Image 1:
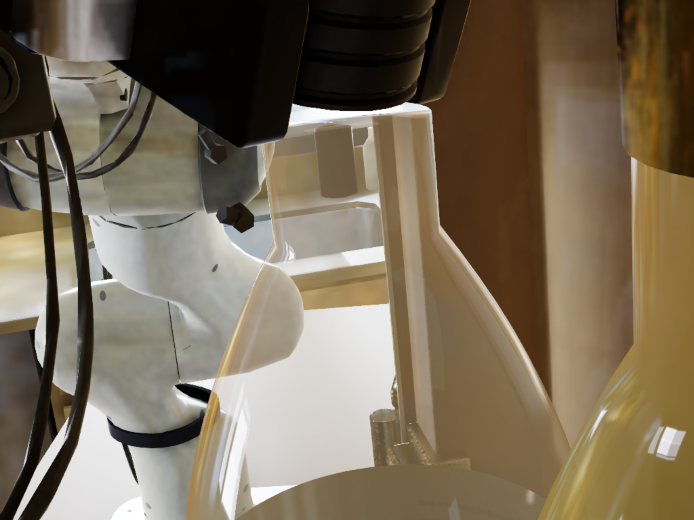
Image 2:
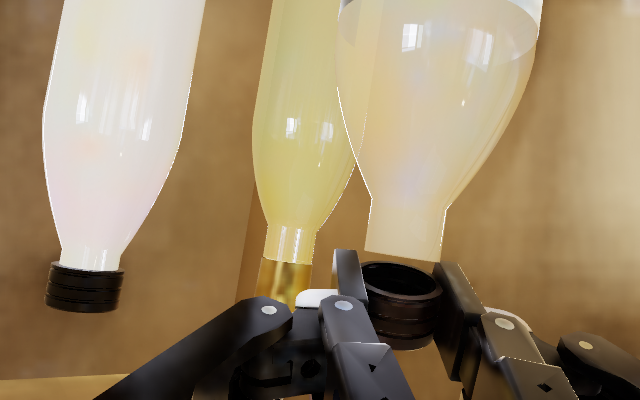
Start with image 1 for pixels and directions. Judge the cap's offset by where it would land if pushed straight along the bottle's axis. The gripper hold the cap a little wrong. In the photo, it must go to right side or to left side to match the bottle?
Right side
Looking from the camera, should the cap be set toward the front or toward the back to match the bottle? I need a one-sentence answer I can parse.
It should be set toward the front.
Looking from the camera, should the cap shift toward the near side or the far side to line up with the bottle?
Near side
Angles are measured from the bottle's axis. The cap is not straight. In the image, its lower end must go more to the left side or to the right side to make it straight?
right
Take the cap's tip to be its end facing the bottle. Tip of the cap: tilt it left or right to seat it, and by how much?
Right by 15°
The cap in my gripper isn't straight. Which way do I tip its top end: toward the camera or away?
Away from the camera.
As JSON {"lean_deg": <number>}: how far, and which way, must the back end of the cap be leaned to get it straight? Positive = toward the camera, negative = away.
{"lean_deg": -12}
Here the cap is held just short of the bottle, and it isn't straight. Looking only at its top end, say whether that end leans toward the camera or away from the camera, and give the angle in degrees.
Toward the camera, 12°
